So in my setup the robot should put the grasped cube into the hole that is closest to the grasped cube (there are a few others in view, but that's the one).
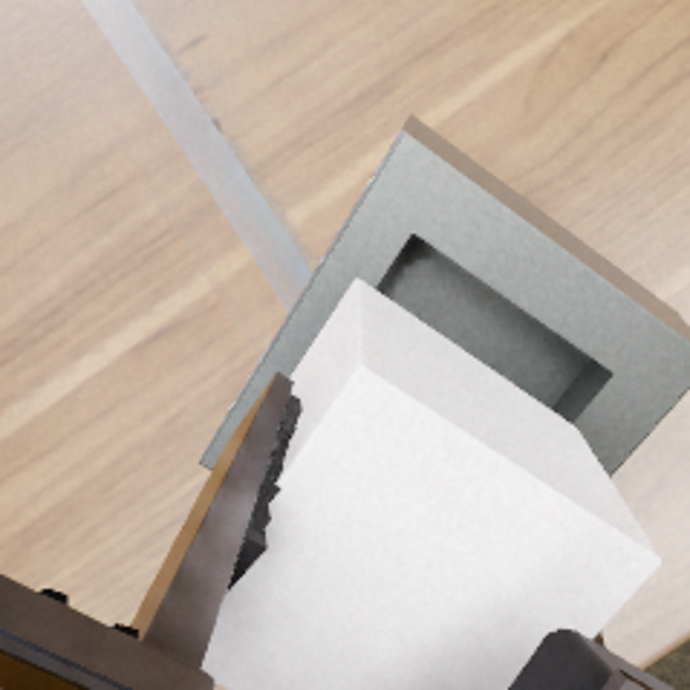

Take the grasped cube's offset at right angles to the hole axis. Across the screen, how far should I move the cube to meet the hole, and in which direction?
12.1 mm to the right
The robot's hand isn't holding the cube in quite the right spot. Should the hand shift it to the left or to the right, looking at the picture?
It should shift it to the right.
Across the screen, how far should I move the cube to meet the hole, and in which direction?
12.1 mm to the right
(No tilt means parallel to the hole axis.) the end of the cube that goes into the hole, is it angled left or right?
left
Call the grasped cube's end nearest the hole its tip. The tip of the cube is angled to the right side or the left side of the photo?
It is angled to the left side.
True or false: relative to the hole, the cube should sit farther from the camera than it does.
False
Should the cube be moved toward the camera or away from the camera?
toward the camera
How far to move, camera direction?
3.9 mm toward the camera.
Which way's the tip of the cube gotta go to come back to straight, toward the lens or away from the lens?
Toward
